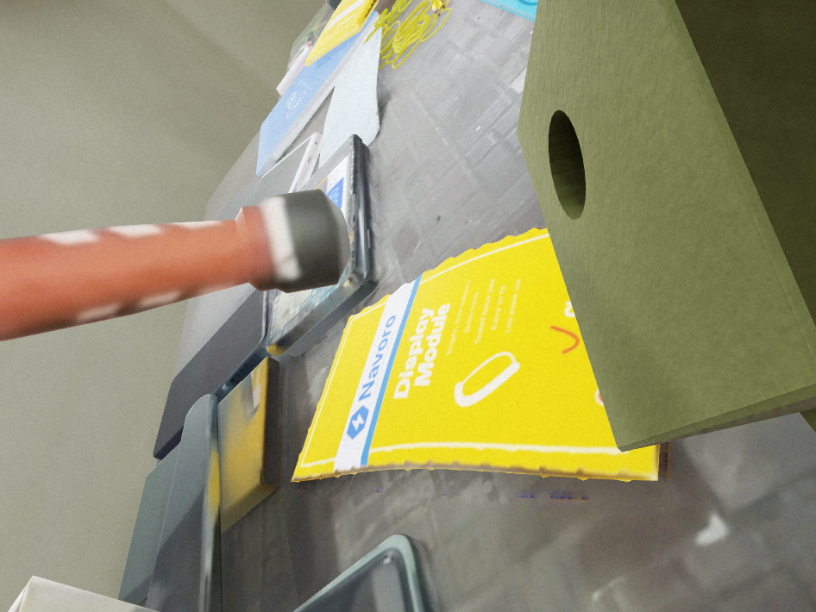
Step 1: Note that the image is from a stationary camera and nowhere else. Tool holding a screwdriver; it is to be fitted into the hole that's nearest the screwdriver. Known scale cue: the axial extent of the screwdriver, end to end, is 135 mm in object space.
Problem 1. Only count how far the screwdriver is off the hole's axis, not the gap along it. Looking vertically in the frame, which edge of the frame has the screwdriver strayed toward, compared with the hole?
The bottom edge
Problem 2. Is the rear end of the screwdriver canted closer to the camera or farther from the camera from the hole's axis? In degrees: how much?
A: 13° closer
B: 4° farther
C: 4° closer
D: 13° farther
A
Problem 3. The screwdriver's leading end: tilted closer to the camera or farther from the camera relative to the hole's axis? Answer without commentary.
farther
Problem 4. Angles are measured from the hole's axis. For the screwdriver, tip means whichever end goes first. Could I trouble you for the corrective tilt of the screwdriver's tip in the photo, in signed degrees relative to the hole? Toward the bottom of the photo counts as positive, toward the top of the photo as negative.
-5°
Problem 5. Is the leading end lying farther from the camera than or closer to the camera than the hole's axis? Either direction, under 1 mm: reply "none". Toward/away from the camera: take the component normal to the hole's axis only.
farther
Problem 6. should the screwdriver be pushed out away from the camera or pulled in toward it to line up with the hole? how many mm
pulled in toward the camera, 5 mm
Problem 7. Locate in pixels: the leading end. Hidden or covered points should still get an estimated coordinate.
(344, 235)
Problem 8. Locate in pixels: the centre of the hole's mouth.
(565, 166)
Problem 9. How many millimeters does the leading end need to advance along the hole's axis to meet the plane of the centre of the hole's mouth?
35 mm
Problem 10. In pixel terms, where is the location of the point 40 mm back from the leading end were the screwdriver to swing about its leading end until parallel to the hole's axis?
(108, 295)
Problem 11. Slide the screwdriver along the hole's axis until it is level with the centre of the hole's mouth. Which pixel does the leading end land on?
(558, 180)
